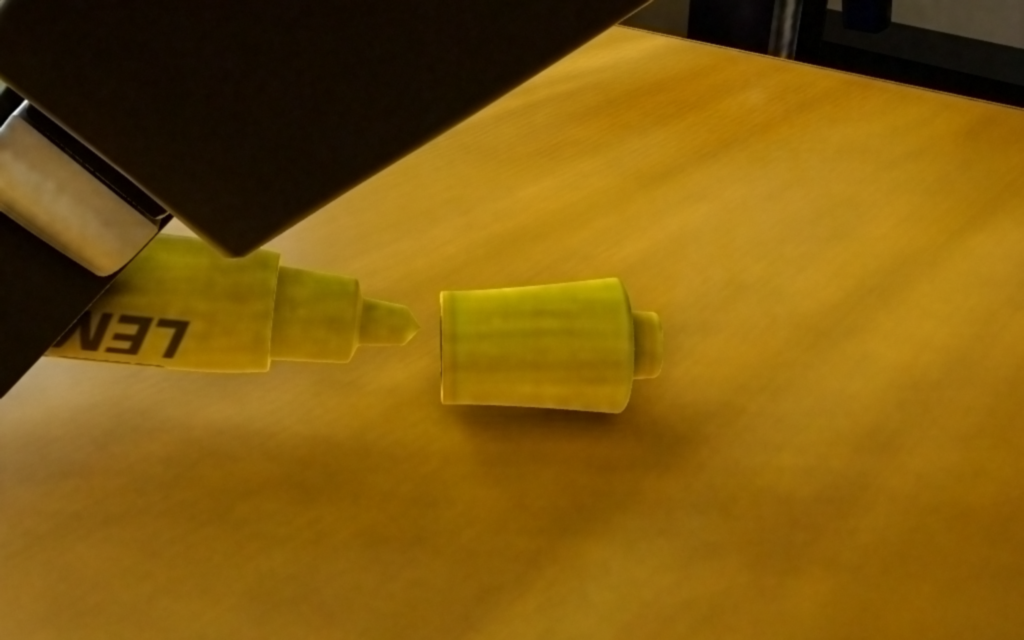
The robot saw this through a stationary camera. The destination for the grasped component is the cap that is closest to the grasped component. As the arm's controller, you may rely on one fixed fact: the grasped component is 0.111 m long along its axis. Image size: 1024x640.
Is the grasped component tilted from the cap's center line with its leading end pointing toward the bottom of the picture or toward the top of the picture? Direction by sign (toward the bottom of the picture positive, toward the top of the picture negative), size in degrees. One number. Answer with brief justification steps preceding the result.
Leading end at (420, 327)
30 mm back along its center line: (188, 302)
If it were straight, that would be at (190, 329)
The difference has a component of 26.7 px toward the top of the picture
At about 7.72 px/mm, that's 26.7 / 7.72 = 3.5 mm
Its rear end leans asin(3.5 / 30) = 7° that way, so its leading end points toward the bottom of the picture
Answer: 7
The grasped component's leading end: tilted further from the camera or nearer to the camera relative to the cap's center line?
further
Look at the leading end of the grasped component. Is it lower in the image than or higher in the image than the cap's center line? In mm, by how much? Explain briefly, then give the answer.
Leading end at (420, 327), cap at (441, 347)
Gap along the axis ≈ 2.8 mm
Pushed straight in, it lands at (441, 327)
Its miss has a component of 20.2 px toward the top of the picture
Scale that way ≈ 7.43 px/mm
Offset = 20.2 / 7.43 = 2.7 mm
Answer: higher, 2.7 mm
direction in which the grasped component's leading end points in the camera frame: [0.98, 0.11, 0.18]
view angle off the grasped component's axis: 84 degrees
